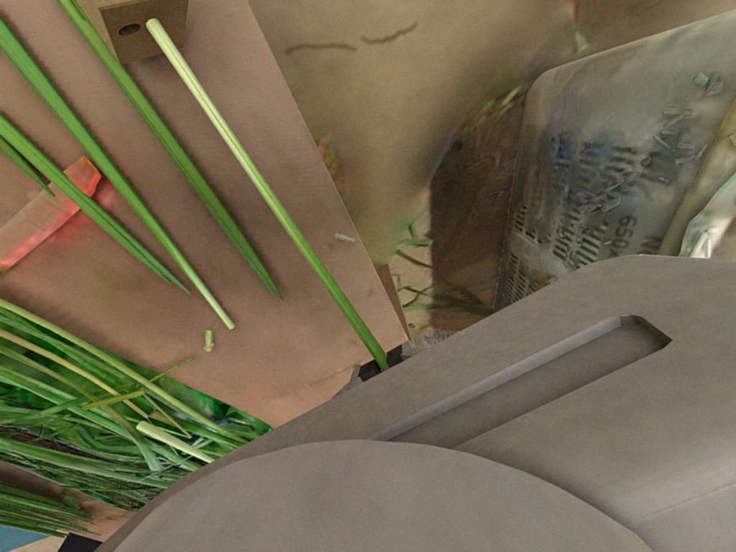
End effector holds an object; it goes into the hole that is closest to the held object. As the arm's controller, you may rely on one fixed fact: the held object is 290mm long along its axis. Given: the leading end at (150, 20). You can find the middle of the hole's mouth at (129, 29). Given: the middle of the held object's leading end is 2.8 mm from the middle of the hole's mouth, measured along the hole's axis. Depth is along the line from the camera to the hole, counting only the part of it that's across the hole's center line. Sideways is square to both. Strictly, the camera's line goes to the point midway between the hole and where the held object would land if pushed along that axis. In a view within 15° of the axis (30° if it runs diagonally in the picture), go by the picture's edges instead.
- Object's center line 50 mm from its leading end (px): (241, 154)
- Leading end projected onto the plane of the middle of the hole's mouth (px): (144, 10)
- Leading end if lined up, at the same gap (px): (135, 38)
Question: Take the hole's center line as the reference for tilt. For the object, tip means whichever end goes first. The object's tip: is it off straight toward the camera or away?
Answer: Away, by 14°.
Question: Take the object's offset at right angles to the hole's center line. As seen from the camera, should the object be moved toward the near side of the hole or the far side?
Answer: far
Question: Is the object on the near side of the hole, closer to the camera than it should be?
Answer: Yes
